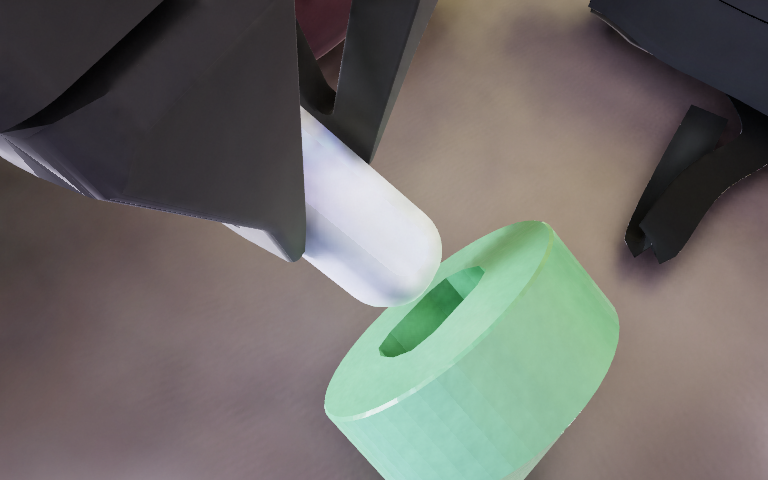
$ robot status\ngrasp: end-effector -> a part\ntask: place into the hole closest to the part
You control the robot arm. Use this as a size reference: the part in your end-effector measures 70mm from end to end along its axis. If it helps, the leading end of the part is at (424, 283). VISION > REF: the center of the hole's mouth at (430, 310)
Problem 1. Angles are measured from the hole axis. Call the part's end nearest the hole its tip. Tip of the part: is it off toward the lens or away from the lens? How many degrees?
Away from the lens, 7°
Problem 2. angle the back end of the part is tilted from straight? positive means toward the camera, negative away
+7°
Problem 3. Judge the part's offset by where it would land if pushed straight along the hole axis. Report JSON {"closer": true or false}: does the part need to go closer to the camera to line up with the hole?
{"closer": true}
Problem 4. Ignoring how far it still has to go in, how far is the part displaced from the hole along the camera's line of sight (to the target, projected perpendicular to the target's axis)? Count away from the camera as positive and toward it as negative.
+2.4 mm
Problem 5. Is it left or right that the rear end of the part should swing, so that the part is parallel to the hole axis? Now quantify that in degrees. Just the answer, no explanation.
10 degrees right
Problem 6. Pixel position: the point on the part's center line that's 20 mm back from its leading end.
(355, 227)
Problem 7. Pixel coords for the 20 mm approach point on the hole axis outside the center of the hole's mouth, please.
(371, 240)
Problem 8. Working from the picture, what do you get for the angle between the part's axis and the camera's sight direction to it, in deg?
70
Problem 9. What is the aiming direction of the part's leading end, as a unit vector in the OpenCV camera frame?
[0.75, 0.62, 0.24]
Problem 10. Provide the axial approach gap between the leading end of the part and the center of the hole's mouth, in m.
0.0048
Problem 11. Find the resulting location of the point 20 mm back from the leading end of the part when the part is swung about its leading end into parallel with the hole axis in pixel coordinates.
(366, 214)
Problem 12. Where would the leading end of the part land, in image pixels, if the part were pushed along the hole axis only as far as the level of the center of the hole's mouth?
(438, 299)
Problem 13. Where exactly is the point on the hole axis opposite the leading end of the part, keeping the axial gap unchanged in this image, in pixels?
(416, 293)
